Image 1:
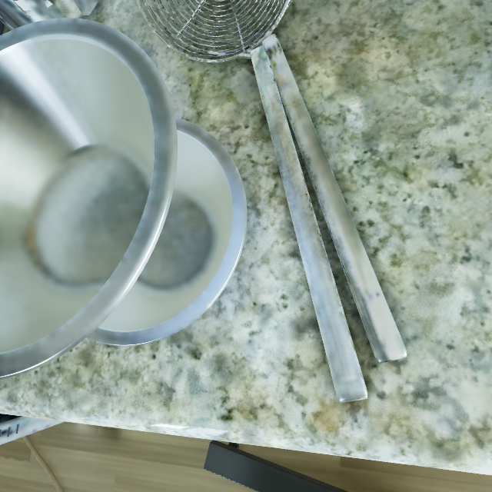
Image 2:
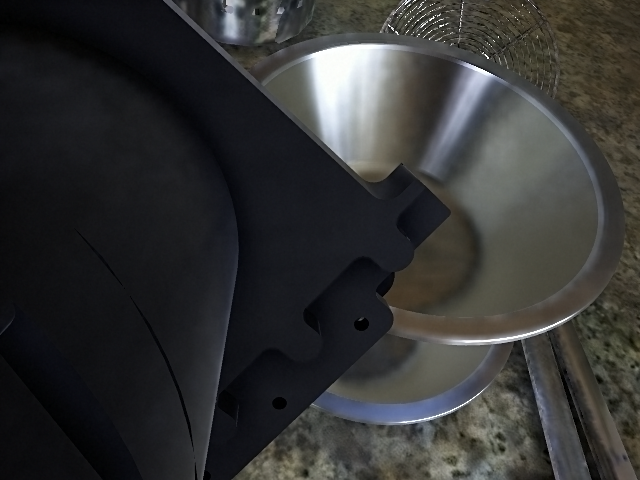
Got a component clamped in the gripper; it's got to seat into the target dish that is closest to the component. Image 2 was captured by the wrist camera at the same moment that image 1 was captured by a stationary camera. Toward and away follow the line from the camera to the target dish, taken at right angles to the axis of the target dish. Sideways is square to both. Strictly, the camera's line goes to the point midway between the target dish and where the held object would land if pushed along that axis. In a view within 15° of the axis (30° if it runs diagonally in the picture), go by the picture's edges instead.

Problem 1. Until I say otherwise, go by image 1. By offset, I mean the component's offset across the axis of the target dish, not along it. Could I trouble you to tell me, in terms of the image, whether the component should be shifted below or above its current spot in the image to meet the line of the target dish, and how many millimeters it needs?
Above, 6 mm
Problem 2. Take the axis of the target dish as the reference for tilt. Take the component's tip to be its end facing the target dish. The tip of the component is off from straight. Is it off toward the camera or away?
toward
